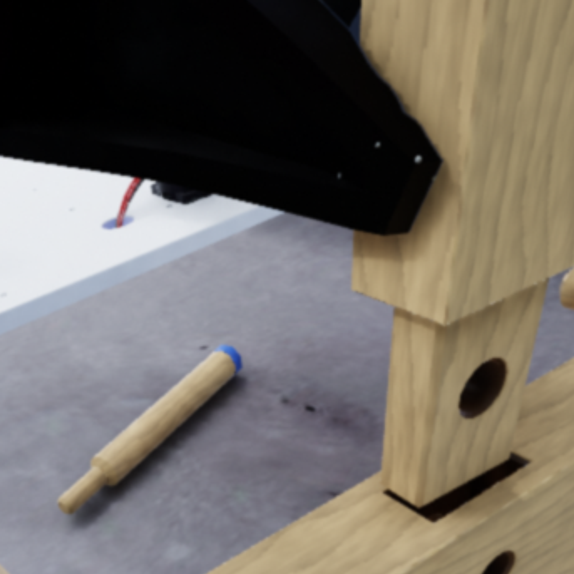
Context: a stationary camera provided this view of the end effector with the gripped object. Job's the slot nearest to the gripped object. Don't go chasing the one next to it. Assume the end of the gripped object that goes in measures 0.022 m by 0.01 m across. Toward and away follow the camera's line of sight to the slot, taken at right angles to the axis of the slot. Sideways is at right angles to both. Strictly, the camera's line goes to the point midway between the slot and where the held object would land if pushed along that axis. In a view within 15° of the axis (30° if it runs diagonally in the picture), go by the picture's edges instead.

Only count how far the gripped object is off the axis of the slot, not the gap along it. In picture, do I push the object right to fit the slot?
Yes
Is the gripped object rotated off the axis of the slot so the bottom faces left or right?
Left
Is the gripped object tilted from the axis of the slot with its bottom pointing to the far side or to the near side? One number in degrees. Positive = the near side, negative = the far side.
1
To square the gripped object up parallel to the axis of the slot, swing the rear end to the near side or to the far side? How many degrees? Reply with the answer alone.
1 degree to the near side
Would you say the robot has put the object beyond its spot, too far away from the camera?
No
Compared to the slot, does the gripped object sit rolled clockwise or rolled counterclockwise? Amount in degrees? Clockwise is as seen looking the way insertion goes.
1 degree clockwise
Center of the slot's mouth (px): [456, 476]
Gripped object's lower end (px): [443, 473]
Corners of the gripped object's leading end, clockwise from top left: [376, 485], [466, 438], [511, 461], [418, 512]
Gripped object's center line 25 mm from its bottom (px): [463, 343]
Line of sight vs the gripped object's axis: 54 degrees
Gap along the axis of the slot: 2.3 mm
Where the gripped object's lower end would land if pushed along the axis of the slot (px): [442, 483]
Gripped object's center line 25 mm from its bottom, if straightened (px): [455, 345]
